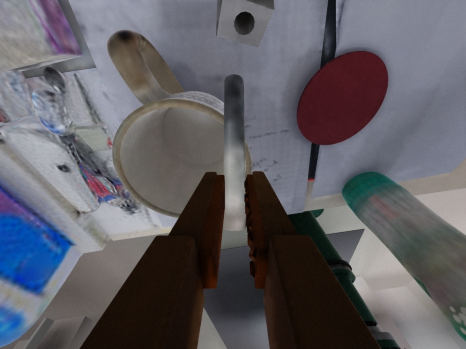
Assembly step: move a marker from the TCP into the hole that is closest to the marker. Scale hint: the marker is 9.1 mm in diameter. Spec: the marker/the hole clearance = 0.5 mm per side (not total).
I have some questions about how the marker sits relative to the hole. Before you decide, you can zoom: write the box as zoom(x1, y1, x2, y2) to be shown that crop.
zoom(120, 0, 320, 200)
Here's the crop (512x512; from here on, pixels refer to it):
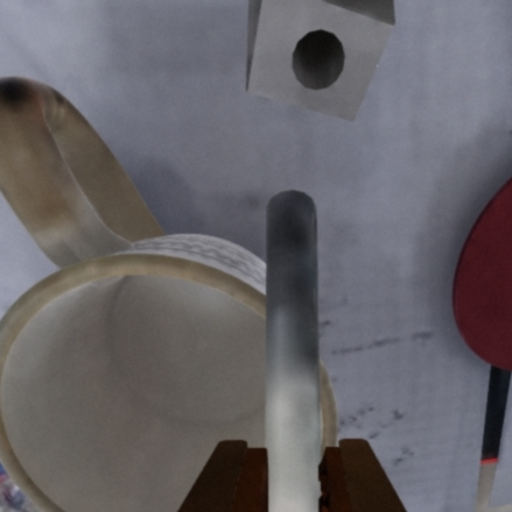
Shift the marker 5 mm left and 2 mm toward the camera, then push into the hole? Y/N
No. That move goes the wrong way. Swing the marker's tail end 4° toward the camera, pivoting on its leading end. Shift the marker 5 mm right and 2 mm toward the camera. Then push it straight in.
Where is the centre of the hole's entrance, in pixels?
(318, 61)
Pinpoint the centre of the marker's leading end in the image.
(291, 206)
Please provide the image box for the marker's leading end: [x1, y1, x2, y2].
[266, 186, 316, 224]
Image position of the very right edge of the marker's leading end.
(317, 205)
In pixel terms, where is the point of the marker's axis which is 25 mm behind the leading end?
(292, 339)
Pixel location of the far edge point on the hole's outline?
(317, 90)
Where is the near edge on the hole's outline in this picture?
(318, 29)
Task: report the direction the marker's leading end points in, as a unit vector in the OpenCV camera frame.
[0.00, -0.99, 0.16]
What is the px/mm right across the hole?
5.3
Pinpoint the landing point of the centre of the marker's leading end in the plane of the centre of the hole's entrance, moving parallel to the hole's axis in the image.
(290, 78)
